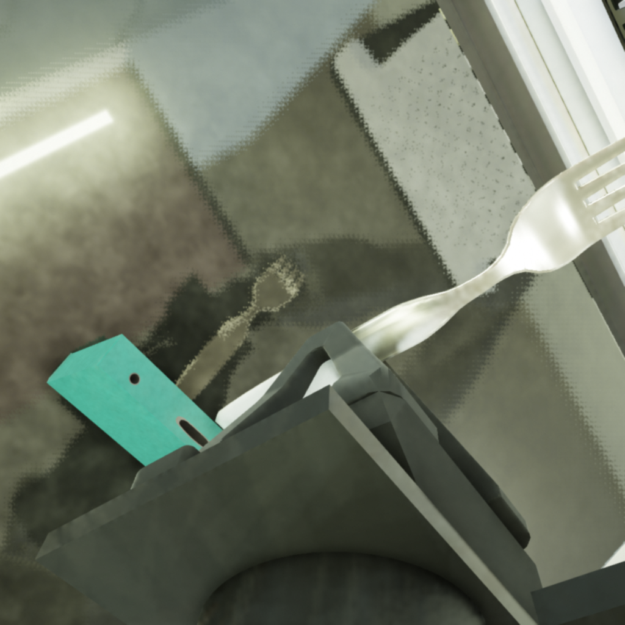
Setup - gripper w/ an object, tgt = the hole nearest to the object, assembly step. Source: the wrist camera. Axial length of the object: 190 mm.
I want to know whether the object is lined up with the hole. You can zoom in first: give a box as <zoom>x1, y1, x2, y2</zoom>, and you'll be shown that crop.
<zoom>140, 360, 280, 500</zoom>
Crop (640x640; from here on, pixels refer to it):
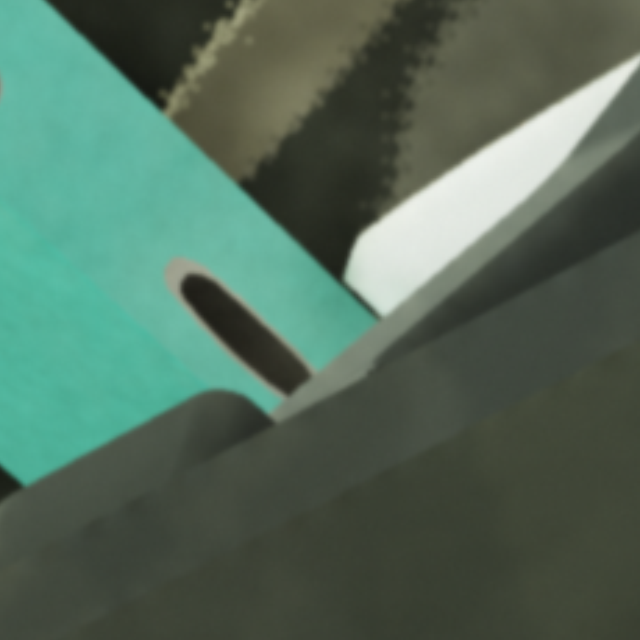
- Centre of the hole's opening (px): (250, 340)
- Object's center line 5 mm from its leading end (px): (412, 276)
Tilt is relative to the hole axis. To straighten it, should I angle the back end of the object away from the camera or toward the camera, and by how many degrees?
Toward the camera, 14 degrees
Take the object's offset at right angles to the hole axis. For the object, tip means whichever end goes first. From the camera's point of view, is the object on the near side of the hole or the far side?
The far side.
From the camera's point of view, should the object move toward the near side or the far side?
Toward the near side.
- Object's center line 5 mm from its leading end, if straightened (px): (406, 295)
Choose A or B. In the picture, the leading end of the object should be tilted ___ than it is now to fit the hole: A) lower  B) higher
B
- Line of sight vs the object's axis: 54 deg
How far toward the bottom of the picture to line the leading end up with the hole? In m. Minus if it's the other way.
0.0015
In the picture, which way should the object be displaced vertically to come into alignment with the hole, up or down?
Down
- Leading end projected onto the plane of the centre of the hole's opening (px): (345, 305)
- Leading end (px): (367, 302)
